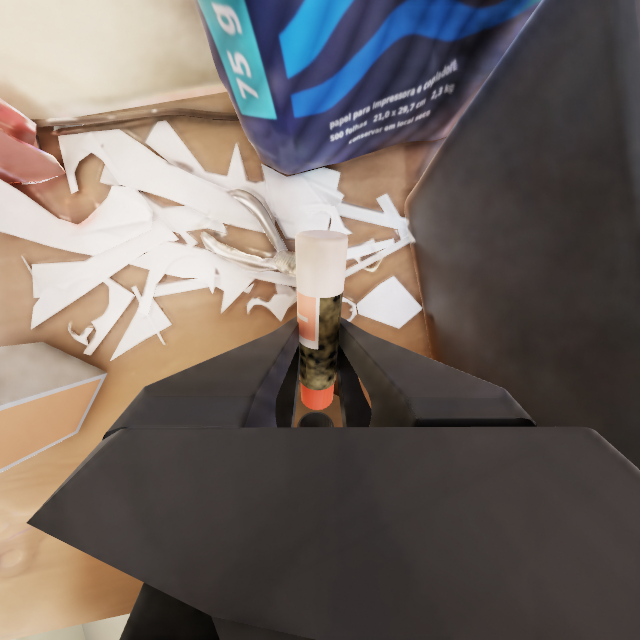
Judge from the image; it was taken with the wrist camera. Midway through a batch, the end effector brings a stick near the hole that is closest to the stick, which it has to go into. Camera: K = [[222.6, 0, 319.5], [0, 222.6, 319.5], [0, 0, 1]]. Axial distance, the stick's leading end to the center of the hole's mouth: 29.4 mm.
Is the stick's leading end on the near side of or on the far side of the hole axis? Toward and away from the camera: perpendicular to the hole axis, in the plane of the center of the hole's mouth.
near side
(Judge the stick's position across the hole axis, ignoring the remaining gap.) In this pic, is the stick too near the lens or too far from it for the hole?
Too near
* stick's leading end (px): (317, 397)
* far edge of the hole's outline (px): (316, 412)
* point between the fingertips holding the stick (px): (318, 328)
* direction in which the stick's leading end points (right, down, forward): [-0.03, 0.86, 0.51]
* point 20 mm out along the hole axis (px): (316, 405)
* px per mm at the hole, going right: 1.7
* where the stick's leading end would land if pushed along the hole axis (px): (316, 431)
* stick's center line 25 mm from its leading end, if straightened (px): (318, 361)
